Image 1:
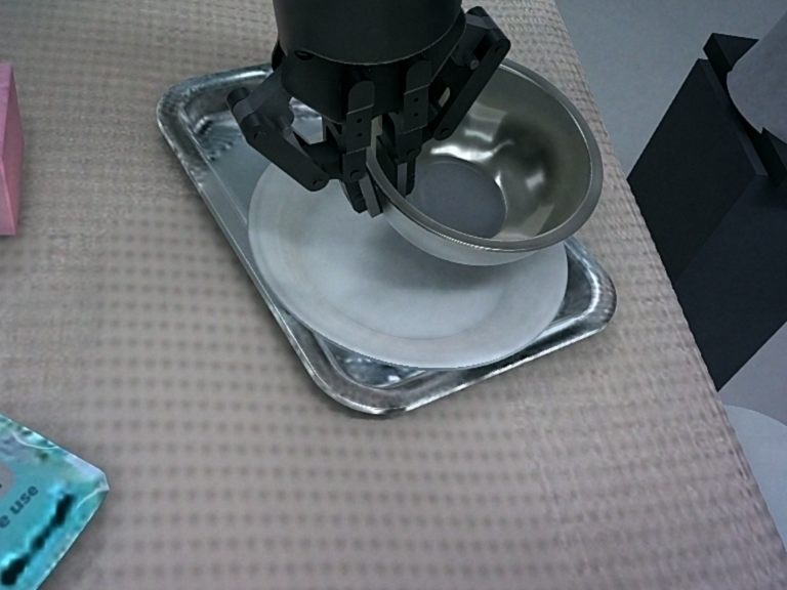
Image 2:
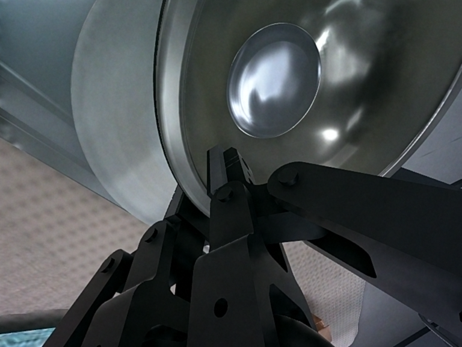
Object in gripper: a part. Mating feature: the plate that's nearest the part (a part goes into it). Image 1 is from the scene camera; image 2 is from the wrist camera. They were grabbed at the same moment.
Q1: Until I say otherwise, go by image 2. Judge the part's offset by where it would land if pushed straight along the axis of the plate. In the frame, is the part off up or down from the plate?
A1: up
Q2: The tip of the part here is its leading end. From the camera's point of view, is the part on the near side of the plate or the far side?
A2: The far side.
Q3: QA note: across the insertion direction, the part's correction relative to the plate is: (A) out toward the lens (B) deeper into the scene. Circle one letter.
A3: A
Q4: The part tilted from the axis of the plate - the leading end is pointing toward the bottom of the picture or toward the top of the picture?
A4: up
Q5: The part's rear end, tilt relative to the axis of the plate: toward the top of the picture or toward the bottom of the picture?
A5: down
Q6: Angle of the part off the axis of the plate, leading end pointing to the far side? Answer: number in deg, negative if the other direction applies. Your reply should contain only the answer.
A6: -4
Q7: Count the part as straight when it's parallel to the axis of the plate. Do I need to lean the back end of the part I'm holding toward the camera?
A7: Yes.
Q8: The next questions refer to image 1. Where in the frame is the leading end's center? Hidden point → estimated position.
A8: [454, 200]
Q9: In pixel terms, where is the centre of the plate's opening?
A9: [413, 232]
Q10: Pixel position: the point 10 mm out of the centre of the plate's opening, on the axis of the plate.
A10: [418, 220]
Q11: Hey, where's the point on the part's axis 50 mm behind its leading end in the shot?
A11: [481, 145]
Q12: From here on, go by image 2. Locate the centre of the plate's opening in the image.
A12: [240, 133]
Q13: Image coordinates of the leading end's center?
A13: [274, 89]
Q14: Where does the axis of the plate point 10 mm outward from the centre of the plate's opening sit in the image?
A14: [245, 136]
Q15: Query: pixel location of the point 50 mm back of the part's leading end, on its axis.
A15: [337, 112]
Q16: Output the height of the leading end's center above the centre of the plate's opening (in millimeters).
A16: 6.1 mm
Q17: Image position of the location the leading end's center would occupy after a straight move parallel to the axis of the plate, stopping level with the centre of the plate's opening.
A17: [270, 88]
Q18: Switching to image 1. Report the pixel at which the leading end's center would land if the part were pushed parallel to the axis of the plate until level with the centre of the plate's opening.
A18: [451, 207]
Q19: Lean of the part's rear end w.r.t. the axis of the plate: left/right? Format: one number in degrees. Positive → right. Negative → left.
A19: +3
